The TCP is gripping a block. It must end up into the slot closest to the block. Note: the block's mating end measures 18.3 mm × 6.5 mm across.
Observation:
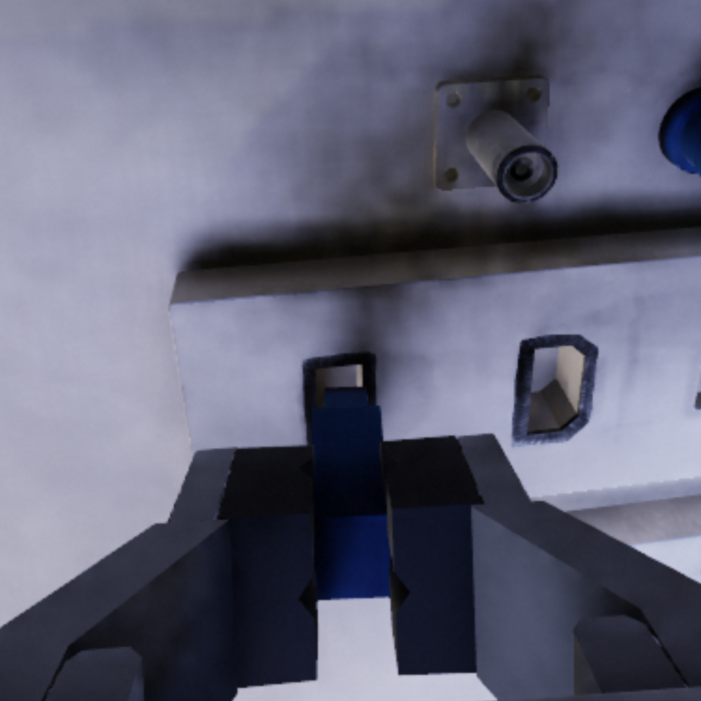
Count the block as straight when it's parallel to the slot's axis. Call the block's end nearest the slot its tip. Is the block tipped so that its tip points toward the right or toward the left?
Its tip points toward the right.
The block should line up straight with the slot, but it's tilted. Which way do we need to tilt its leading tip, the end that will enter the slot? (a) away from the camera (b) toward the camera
b
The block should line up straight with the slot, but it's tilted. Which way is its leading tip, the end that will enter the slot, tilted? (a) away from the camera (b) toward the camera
a
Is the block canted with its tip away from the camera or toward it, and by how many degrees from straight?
Tip away from the camera, 20°
